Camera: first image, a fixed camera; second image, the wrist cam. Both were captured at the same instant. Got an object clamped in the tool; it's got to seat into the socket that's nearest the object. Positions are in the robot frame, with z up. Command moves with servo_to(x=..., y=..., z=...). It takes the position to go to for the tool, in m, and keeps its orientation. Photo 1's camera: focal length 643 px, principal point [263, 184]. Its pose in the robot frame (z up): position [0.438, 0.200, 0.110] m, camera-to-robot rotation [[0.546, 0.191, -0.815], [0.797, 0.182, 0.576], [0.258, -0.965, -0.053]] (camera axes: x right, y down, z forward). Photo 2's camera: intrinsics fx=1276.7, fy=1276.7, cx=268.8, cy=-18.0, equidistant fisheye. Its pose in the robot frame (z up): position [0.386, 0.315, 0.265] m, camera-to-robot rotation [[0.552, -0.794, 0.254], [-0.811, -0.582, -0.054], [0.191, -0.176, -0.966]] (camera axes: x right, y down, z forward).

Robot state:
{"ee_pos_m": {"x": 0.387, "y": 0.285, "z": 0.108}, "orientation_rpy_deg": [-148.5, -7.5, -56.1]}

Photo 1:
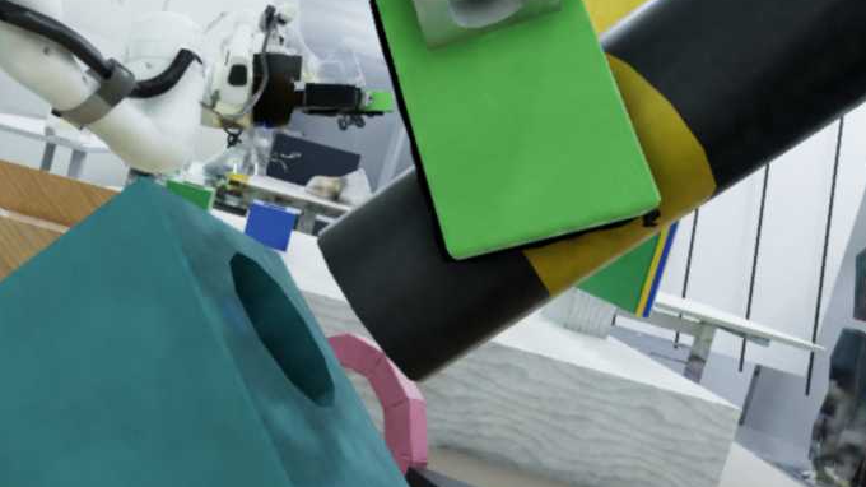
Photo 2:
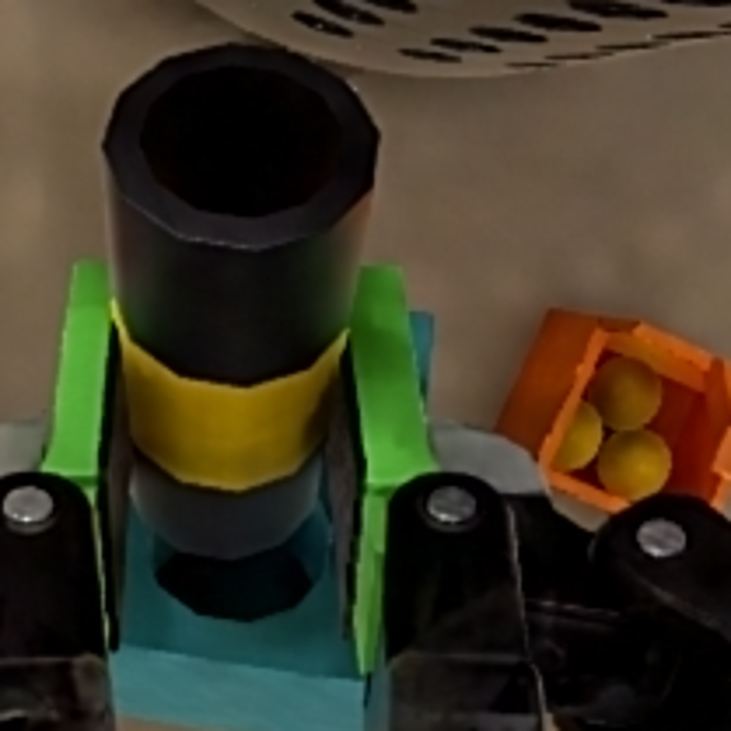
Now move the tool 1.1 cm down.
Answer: servo_to(x=0.387, y=0.285, z=0.097)
